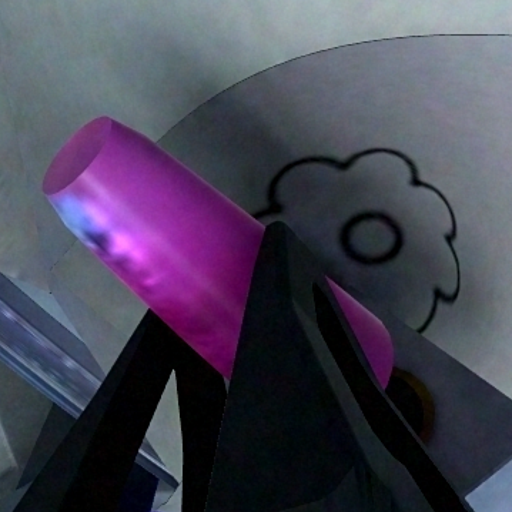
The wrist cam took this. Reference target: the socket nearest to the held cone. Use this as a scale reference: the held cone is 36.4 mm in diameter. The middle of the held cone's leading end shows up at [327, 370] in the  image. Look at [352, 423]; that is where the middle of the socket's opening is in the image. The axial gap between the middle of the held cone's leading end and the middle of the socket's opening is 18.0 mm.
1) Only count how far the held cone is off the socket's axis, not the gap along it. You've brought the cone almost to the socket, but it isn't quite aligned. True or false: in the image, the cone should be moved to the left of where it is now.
False

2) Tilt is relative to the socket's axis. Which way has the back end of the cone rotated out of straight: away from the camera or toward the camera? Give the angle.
Toward the camera, 11.6°

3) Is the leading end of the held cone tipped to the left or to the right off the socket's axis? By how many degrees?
17.3° right

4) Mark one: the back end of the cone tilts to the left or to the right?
left

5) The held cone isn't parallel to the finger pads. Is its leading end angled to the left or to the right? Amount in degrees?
1.7° right

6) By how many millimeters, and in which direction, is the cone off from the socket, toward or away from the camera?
3.0 mm away from the camera

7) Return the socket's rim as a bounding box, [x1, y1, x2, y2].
[285, 371, 423, 481]

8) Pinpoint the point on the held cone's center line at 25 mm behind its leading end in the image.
[271, 323]

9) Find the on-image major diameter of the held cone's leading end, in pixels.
145

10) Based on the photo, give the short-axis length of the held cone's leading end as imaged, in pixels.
110

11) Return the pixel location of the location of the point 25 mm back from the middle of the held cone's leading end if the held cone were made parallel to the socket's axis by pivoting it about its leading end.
[295, 293]

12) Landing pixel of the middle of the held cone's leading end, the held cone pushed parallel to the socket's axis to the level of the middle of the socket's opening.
[346, 417]

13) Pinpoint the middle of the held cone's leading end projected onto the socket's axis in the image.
[333, 376]
